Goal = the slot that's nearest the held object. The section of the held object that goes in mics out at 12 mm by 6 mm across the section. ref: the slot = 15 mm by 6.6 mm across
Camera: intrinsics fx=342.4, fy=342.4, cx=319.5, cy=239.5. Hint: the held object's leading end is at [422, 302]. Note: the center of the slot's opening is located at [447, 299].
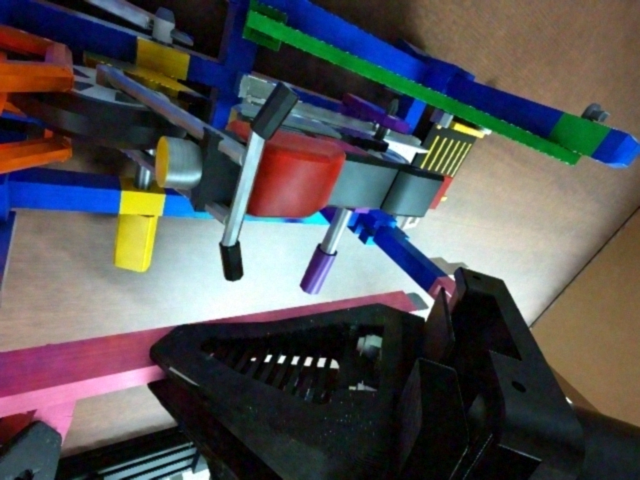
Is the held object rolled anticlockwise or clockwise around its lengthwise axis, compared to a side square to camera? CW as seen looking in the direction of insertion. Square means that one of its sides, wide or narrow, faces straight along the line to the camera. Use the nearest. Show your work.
Across its leading end, its midline runs from [416, 295] to [428, 310]
Square to the camera, that would run from [420, 293] to [425, 312]
So it's rolled about 32° anticlockwise
Final answer: Anticlockwise

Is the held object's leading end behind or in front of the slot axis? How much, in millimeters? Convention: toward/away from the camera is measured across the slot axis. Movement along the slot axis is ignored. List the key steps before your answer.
Leading end at [422, 302], slot at [447, 299]
Gap along the axis ≈ 8.1 mm
Pushed straight in, it lands at [431, 301]
Its miss has a component of 15.8 px away from the viewer
Scale that way ≈ 1.54 px/mm
Offset = 15.8 / 1.54 = 10.3 mm
Final answer: Behind, 10.3 mm

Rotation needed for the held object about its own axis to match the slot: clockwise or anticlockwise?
Anticlockwise

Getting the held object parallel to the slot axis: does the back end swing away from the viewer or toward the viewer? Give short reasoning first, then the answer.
If it were straight, the held object would be seen about 37° from end-on
It's seen about 41° from end-on
Its back end leans 41 - 37 = 4° away from the viewer, so its leading end points toward the viewer
Final answer: Toward

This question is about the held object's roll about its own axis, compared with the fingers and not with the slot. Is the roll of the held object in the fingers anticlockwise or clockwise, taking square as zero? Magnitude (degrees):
Clockwise, 15°

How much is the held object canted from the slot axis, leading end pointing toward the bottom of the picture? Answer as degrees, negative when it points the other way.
-2

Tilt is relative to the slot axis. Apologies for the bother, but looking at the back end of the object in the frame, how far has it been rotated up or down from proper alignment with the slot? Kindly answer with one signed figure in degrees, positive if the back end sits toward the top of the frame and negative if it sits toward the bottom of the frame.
-2°

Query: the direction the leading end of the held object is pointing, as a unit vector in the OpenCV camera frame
[0.83, -0.02, 0.56]

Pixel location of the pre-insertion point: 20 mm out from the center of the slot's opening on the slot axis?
[424, 302]

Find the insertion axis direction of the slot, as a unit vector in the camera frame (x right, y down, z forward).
[0.80, 0.02, 0.60]

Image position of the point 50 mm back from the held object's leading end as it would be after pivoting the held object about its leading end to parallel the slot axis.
[356, 312]
